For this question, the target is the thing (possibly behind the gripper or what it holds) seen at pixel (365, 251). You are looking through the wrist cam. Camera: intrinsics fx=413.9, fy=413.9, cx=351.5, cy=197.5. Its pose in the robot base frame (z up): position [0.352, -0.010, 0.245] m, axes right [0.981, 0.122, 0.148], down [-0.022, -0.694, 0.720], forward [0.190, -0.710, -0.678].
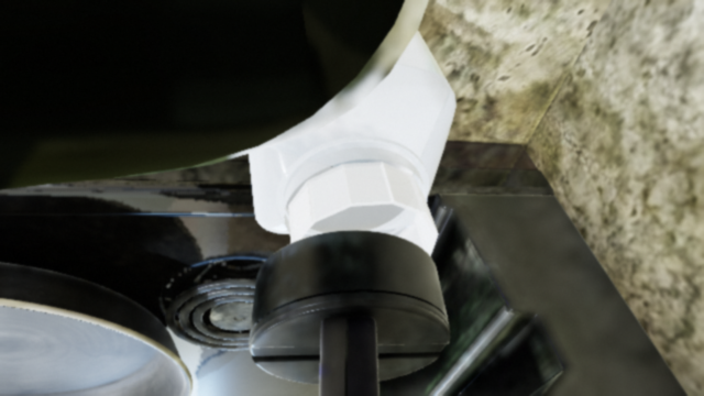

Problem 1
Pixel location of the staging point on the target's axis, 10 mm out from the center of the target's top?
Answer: [370, 277]

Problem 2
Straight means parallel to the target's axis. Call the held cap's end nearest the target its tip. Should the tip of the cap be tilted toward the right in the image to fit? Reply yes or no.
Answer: no

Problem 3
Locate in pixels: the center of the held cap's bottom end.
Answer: [347, 283]

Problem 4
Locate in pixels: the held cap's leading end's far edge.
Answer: [356, 322]

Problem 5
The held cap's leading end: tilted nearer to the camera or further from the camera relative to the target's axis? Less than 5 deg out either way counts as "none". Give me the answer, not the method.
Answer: none

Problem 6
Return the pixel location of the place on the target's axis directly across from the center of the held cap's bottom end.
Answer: [371, 280]

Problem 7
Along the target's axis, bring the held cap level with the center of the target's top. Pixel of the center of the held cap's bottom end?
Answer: [342, 254]

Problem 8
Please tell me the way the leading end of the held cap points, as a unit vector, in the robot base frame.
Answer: [0.08, 0.04, -1.00]

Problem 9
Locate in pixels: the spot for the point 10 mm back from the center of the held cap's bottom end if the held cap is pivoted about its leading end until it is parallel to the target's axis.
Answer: [351, 312]

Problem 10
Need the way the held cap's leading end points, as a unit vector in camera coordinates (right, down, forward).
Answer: [-0.06, -0.75, 0.66]

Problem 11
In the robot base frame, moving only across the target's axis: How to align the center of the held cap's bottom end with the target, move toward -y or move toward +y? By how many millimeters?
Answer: +y, 1.0 mm

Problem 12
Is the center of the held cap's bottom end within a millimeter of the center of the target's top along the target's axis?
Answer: no

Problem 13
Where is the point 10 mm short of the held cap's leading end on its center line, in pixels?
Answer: [348, 313]

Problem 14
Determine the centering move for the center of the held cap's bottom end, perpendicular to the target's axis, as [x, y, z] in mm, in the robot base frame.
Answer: [7.5, 1.0, 0.0]

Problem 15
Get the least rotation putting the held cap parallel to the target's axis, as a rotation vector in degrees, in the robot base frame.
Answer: [-2, 5, 0]
